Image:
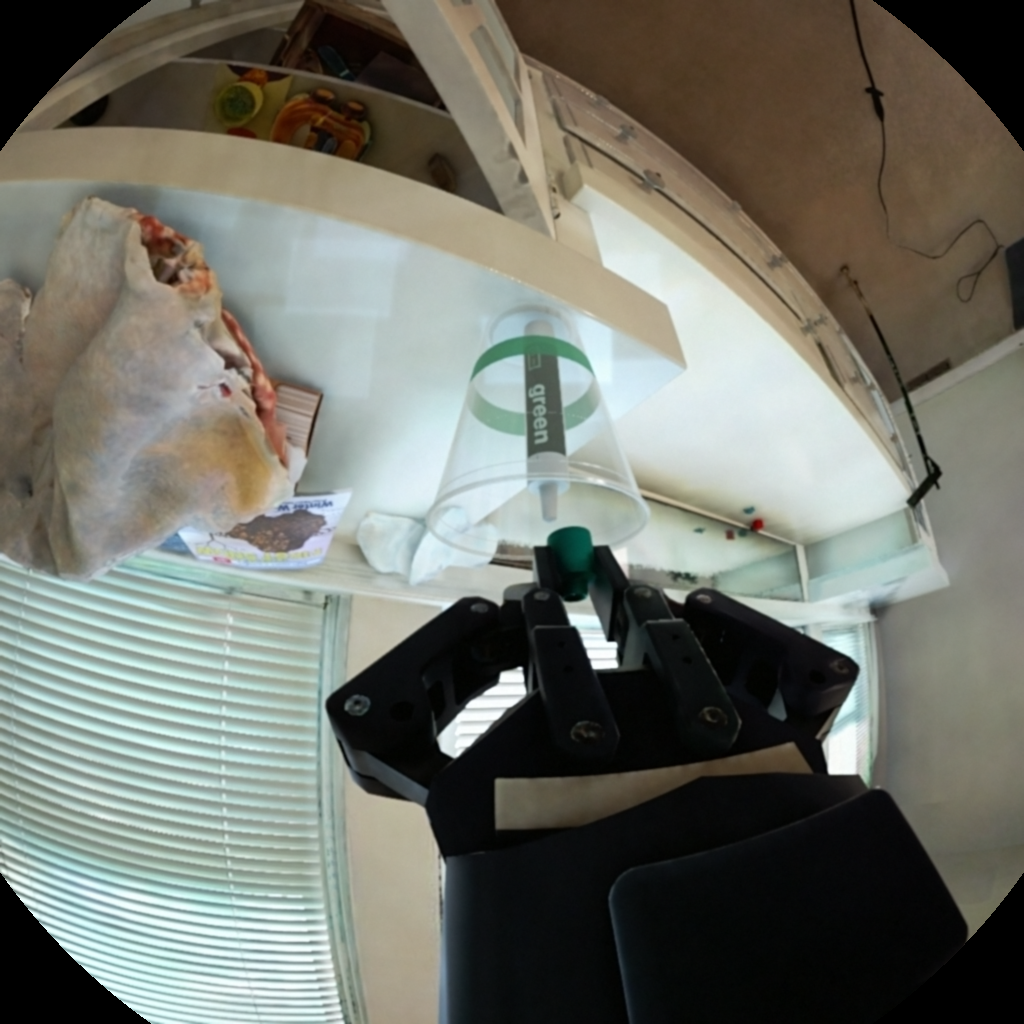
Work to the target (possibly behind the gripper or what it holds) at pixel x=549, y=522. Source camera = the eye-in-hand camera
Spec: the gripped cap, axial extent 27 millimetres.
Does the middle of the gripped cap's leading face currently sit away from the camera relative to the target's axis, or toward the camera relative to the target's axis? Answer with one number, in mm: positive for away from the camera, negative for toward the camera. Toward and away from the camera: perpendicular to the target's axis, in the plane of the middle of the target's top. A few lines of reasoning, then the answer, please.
Leading end at (568, 535), target at (549, 522)
Gap along the axis ≈ 4.6 mm
Pushed straight on, it lands at (567, 525)
Its miss has a component of 3.9 px away from the camera
Scale that way ≈ 0.89 px/mm
Offset = 3.9 / 0.89 = 4.4 mm
Final answer: +4.4
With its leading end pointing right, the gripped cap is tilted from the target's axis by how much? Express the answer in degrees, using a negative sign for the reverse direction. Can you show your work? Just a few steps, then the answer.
Leading end at (568, 535)
20 mm back along its center line: (572, 580)
If it were straight, that would be at (570, 584)
The difference has a component of 2.0 px right
At about 2.57 px/mm, that's 2.0 / 2.57 = 0.8 mm
Its back end leans asin(0.8 / 20) = 2° that way, so its leading end points left
Final answer: -2
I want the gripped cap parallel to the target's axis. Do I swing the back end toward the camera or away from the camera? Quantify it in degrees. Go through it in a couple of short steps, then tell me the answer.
If it were straight, the gripped cap would be seen about 71° from end-on
It's seen about 60° from end-on
Its back end leans 71 - 60 = 11° toward the camera, so its leading end points away from the camera
Final answer: 11° away
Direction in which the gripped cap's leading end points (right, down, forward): [-0.02, -0.84, 0.55]
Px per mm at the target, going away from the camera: 0.9
